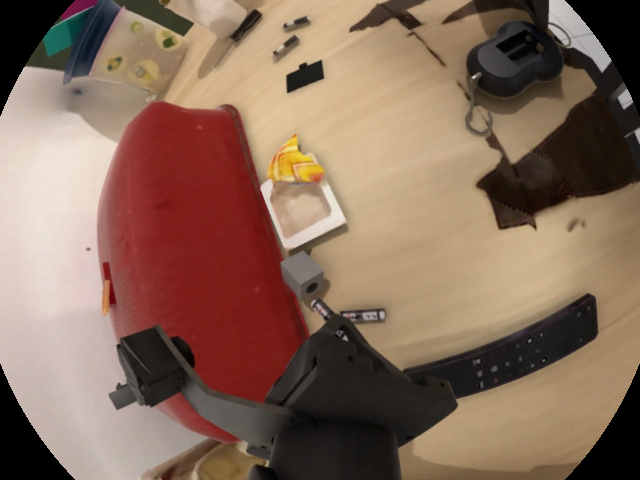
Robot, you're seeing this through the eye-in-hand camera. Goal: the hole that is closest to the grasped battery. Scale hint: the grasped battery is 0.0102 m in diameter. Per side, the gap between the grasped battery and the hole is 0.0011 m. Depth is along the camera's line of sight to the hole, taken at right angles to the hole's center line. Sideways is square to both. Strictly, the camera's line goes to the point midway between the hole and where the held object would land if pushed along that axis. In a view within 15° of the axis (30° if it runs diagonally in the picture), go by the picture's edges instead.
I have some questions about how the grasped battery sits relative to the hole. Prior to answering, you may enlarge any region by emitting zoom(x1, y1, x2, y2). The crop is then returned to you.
zoom(270, 230, 370, 330)
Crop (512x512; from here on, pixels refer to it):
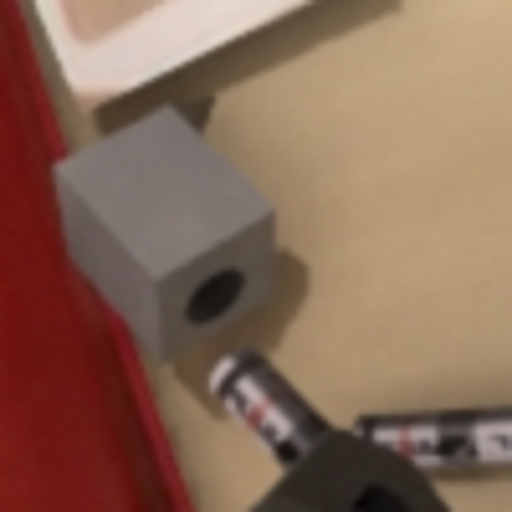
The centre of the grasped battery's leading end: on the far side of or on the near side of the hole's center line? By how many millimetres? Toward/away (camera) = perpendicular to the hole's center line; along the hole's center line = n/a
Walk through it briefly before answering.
Leading end at (228, 363), hole at (215, 296)
Gap along the axis ≈ 12.2 mm
Pushed straight in, it lands at (184, 315)
Its miss has a component of 7.5 px to the near side
Scale that way ≈ 2.91 px/mm
Offset = 7.5 / 2.91 = 2.6 mm
=> 2.6 mm to the near side
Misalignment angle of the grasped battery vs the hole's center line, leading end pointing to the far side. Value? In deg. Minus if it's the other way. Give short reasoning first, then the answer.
If it were straight, the grasped battery would be seen about 64° from end-on
It's seen about 64° from end-on
Its tail end leans 64 - 64 = 0°
=> 0
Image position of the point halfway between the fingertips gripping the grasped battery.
(347, 475)
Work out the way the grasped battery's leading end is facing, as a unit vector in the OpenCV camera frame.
[-0.62, -0.53, 0.58]
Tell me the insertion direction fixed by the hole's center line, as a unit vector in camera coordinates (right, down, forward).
[-0.62, -0.53, 0.58]
